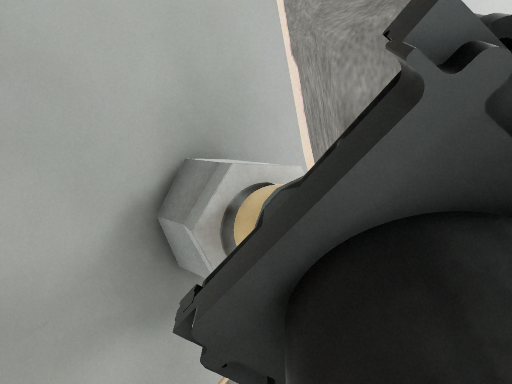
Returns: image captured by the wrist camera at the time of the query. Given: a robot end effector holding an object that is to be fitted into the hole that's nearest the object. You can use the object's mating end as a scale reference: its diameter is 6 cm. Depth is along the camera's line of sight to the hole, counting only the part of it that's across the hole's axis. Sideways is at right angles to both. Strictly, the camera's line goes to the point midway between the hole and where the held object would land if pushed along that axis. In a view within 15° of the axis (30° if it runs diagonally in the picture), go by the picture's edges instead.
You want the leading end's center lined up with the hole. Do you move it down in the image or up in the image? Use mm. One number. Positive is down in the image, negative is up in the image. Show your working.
Leading end at x=273, y=226, hole at x=265, y=229
Gap along the axis ≈ 5.8 mm
Pushed straight in, it lands at x=269, y=225
Its miss has a component of 5.0 px up in the image
Scale that way ≈ 1.45 px/mm
Offset = 5.0 / 1.45 = 3.4 mm
=> +3.4
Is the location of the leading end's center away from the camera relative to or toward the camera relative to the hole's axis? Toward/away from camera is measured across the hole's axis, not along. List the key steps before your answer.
Leading end at x=273, y=226, hole at x=265, y=229
Gap along the axis ≈ 5.8 mm
Pushed straight in, it lands at x=269, y=225
Its miss has a component of 2.4 px away from the camera
Scale that way ≈ 1.29 px/mm
Offset = 2.4 / 1.29 = 1.9 mm
=> Away
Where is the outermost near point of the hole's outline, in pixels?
x=224, y=211
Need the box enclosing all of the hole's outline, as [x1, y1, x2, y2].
[220, 182, 305, 275]
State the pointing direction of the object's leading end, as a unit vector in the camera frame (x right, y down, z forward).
[-0.38, -0.10, 0.92]
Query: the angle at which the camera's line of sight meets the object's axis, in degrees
28°
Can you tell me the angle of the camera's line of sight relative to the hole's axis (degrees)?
27°
